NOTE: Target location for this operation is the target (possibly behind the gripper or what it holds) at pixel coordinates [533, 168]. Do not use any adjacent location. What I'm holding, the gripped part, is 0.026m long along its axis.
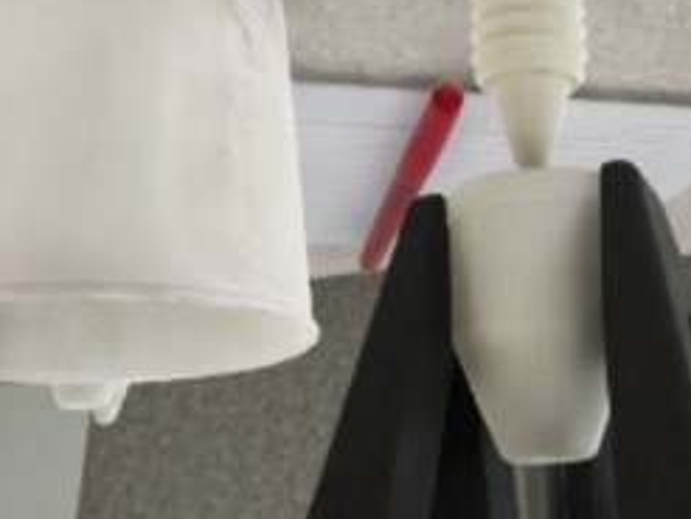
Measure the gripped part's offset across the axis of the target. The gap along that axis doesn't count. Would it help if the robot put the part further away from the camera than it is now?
Yes
